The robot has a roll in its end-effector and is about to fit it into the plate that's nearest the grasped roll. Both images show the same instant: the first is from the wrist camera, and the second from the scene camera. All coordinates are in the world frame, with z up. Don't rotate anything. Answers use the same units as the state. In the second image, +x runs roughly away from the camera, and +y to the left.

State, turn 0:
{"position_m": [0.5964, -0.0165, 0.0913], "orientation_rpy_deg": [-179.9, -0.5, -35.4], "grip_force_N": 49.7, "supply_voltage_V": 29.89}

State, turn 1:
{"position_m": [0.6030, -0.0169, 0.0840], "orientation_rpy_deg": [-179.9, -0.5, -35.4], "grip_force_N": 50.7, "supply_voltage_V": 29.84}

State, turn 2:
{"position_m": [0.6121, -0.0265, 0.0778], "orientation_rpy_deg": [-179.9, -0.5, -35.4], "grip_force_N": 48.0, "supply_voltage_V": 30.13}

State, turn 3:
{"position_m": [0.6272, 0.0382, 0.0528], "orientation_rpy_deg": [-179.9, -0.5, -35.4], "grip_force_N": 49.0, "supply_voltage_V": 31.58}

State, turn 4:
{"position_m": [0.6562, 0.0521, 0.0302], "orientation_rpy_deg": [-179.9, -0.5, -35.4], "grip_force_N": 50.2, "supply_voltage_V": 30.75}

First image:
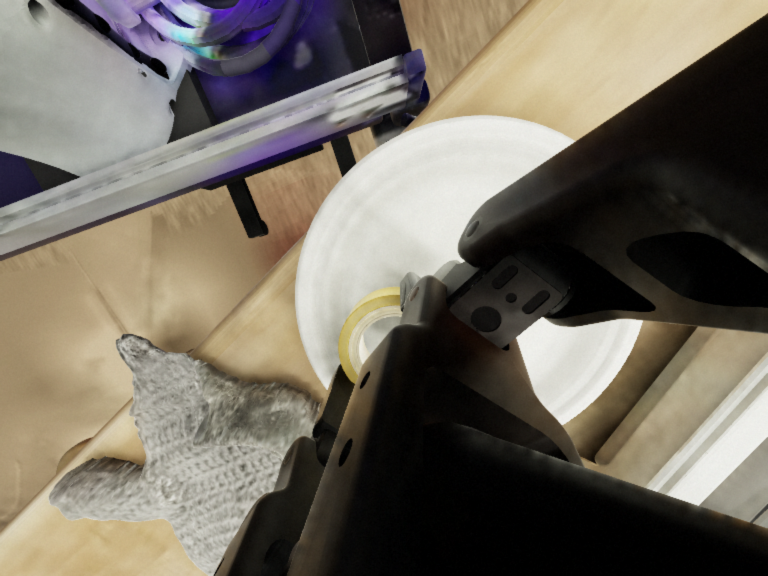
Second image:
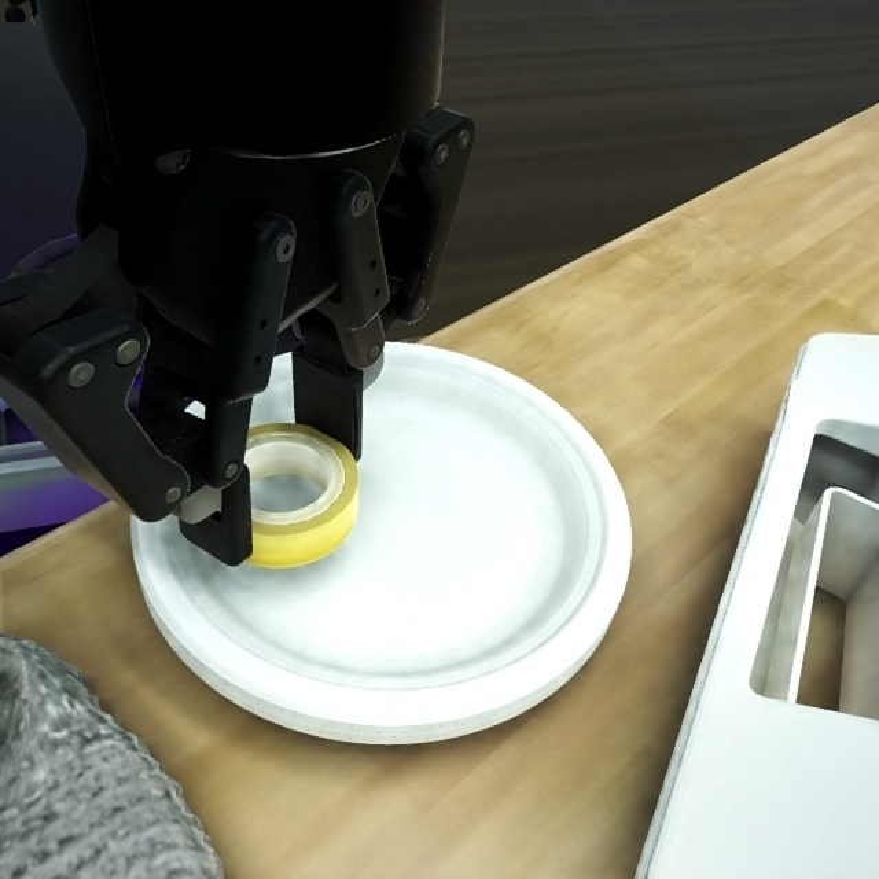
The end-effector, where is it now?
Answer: [0.6562, 0.0521, 0.0302]
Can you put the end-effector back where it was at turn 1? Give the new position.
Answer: [0.6030, -0.0169, 0.0840]
